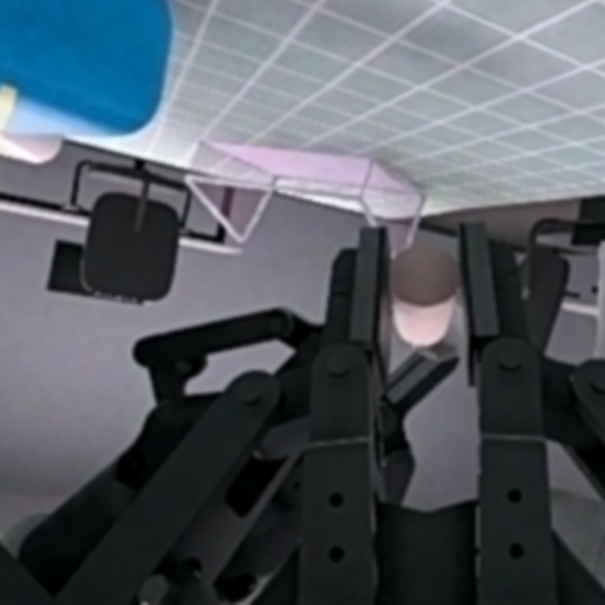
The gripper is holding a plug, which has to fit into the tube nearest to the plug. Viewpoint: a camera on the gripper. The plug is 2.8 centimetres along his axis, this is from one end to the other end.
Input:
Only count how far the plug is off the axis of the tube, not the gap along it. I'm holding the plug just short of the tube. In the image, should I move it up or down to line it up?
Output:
down
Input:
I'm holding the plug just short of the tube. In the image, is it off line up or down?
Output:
up
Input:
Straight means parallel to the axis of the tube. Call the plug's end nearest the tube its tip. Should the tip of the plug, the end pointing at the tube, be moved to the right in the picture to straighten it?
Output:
No
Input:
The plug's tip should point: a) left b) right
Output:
a
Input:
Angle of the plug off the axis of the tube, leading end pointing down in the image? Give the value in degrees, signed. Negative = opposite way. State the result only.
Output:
31
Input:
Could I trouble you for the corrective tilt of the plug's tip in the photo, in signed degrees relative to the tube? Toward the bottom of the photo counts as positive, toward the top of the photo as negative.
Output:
-31°
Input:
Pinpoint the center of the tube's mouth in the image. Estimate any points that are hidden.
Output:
[440, 329]
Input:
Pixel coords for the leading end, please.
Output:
[422, 322]
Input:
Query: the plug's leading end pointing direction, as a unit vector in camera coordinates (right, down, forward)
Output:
[0.00, 0.51, 0.86]
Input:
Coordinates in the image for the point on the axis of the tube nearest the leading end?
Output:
[442, 330]
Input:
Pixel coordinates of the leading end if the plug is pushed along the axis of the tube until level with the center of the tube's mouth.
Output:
[420, 321]
